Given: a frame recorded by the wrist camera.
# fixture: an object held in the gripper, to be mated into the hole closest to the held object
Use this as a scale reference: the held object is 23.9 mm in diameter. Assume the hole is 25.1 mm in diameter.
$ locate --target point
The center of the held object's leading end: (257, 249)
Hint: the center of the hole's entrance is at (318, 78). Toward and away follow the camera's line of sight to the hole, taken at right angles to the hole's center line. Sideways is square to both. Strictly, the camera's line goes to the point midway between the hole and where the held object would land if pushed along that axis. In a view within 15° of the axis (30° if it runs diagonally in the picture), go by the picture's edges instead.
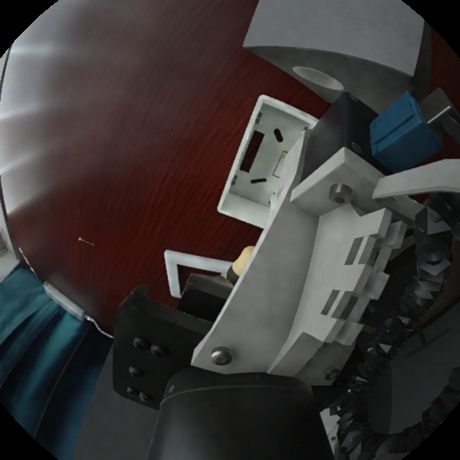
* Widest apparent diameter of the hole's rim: 50 px
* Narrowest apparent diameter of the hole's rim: 12 px
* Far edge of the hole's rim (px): (317, 83)
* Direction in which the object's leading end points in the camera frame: [0.38, -0.84, -0.39]
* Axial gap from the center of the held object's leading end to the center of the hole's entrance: 111.5 mm
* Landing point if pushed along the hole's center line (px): (328, 82)
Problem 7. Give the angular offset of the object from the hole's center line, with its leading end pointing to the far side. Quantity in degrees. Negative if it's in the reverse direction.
13
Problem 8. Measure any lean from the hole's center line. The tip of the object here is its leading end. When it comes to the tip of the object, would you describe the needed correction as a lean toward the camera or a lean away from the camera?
Toward
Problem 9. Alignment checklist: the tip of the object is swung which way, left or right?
right
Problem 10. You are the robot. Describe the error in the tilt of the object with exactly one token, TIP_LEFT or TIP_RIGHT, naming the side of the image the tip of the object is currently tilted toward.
TIP_RIGHT
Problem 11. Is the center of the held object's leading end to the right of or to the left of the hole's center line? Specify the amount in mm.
5.5 mm right
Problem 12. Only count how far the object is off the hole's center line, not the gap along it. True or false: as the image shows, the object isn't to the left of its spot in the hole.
True
